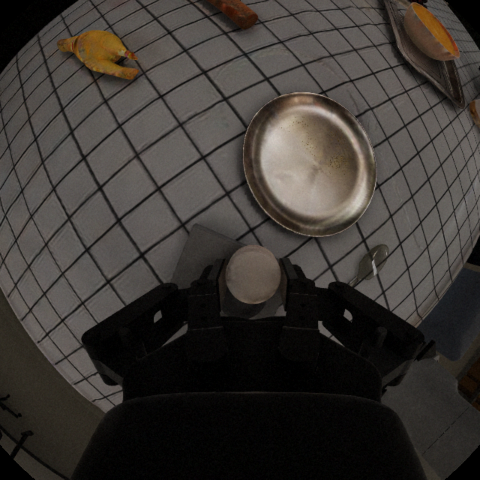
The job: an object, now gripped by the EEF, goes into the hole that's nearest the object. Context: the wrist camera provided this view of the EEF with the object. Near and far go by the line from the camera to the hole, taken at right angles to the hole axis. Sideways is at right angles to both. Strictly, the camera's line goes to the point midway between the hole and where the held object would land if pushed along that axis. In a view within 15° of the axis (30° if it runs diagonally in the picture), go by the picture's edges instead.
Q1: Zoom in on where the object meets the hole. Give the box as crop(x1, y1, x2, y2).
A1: crop(170, 190, 340, 360)
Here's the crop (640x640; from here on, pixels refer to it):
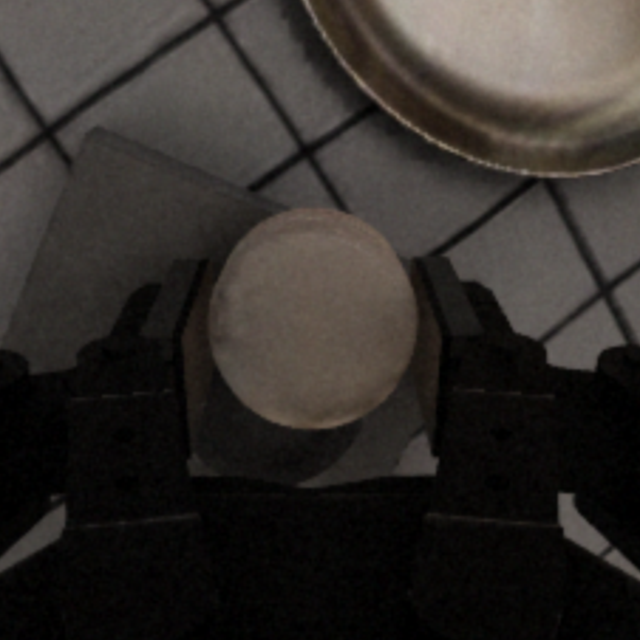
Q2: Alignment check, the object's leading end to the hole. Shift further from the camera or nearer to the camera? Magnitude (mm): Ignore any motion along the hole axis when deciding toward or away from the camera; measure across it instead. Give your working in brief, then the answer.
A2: Leading end at [312, 304], hole at [274, 401]
Gap along the axis ≈ 7.8 mm
Pushed straight in, it lands at [306, 293]
Its miss has a component of 88.5 px nearer to the camera
Scale that way ≈ 4.4 px/mm
Offset = 88.5 / 4.4 = 20.1 mm
Answer: 20.1 mm further
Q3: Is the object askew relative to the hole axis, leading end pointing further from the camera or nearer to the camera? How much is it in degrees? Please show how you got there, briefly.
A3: If it were straight, the object would be seen about 19° from end-on
It's seen about 15° from end-on
Its rear end leans 19 - 15 = 4° nearer to the camera, so its leading end points further from the camera
Answer: 4 degrees further
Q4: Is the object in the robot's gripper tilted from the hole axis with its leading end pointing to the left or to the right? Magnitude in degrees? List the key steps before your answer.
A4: Leading end at [312, 304]
20 mm back along its center line: [312, 334]
If it were straight, that would be at [330, 336]
The difference has a component of 16.2 px to the left
At about 5.73 px/mm, that's 16.2 / 5.73 = 2.8 mm
Its rear end leans asin(2.8 / 20) = 8° that way, so its leading end points to the right
Answer: 8 degrees right
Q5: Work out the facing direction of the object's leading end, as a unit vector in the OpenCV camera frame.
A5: [0.06, -0.12, 0.99]
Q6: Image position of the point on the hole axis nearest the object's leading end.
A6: [278, 416]
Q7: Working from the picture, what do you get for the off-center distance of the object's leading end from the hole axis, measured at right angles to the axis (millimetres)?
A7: 24.9
